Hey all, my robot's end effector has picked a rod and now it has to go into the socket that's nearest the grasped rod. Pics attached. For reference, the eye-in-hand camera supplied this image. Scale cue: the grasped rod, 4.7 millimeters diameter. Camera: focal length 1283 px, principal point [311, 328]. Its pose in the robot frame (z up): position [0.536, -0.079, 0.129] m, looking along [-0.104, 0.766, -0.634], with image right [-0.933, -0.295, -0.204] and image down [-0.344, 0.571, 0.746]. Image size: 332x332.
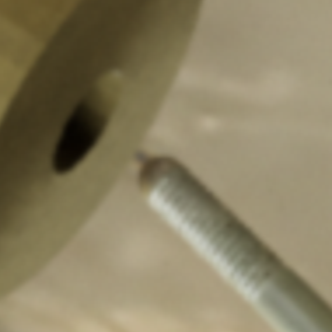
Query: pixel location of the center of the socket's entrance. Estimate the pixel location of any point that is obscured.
[88, 123]
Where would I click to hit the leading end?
[148, 166]
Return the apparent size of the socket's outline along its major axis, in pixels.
118 px
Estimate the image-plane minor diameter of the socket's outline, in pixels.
36 px
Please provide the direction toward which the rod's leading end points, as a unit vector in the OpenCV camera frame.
[-0.70, -0.68, 0.22]
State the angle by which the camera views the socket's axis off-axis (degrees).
73°
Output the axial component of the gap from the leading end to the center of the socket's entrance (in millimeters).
5 mm
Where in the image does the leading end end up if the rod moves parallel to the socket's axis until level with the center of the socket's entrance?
[96, 134]
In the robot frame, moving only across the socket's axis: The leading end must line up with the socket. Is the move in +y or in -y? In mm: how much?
-y, 3 mm
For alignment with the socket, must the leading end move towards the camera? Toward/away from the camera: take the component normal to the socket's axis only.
yes
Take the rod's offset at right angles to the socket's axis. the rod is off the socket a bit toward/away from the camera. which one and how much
away, 4 mm
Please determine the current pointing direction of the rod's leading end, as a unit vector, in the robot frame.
[0.86, -0.01, -0.50]
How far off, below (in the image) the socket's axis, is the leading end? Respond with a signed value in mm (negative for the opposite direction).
0
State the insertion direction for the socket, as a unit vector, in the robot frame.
[0.96, 0.00, -0.27]
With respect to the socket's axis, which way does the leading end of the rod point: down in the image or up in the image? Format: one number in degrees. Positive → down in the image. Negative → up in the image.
-11
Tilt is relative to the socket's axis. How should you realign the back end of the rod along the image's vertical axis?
Tilt it up
